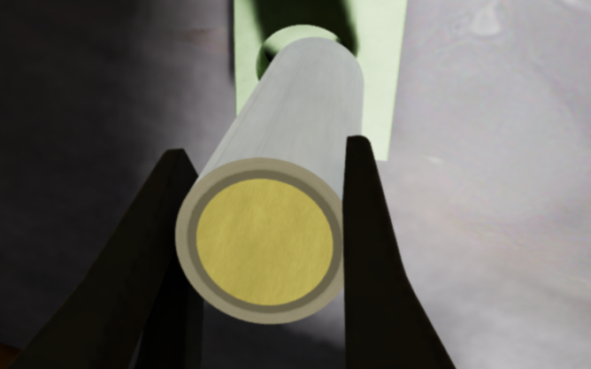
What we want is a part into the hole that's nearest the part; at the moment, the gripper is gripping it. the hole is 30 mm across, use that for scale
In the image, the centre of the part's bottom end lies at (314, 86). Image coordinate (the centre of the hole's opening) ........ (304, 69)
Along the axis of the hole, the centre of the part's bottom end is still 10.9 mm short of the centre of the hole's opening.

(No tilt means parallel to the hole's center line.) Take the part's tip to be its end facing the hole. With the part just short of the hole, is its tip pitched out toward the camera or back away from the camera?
Back away from the camera
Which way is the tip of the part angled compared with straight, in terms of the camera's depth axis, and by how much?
Away from the camera, 18.0°
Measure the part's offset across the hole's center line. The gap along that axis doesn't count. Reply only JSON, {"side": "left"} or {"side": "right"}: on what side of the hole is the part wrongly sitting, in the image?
{"side": "right"}
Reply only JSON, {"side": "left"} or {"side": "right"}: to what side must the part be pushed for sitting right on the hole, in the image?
{"side": "left"}
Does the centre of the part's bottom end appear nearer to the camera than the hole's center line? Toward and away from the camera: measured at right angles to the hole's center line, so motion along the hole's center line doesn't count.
yes
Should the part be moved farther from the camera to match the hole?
Yes
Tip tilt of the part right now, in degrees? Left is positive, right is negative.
-3.1°
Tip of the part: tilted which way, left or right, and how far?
3.1° to the right
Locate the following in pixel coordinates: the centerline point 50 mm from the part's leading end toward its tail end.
(298, 135)
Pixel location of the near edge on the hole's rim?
(309, 25)
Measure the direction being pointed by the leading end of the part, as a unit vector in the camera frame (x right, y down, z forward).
[0.12, -0.30, 0.95]
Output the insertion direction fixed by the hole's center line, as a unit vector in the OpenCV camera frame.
[0.09, -0.59, 0.81]
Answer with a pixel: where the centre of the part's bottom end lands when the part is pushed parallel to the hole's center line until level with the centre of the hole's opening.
(316, 67)
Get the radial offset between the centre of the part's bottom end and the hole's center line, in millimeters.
3.8 mm
